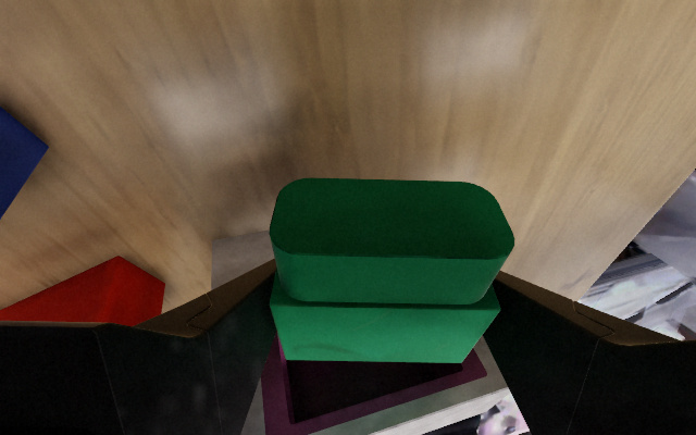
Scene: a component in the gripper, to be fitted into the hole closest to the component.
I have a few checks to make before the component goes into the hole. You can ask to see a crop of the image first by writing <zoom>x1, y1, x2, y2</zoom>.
<zoom>180, 85, 530, 435</zoom>
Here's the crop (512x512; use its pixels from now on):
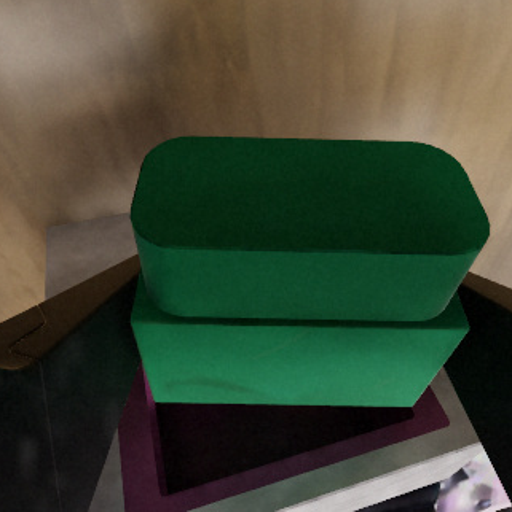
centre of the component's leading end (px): (281, 344)
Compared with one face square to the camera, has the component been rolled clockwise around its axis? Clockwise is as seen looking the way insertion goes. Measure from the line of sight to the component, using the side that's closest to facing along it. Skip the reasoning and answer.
no
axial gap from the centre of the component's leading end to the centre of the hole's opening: 10.5 mm
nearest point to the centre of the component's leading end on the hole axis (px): (276, 369)
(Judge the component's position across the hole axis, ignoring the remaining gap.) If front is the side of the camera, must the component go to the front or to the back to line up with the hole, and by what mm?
To the front, 7.1 mm.
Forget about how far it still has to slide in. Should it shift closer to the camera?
Yes
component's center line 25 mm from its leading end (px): (289, 292)
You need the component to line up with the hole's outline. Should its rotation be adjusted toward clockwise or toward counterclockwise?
It should be adjusted toward counterclockwise.
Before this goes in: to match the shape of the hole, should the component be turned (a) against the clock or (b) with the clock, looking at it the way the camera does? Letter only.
a
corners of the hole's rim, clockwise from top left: (141, 358), (357, 304), (416, 417), (160, 498)
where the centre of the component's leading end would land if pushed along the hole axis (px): (278, 361)
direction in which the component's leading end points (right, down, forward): [-0.02, 0.71, 0.71]
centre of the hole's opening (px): (273, 386)
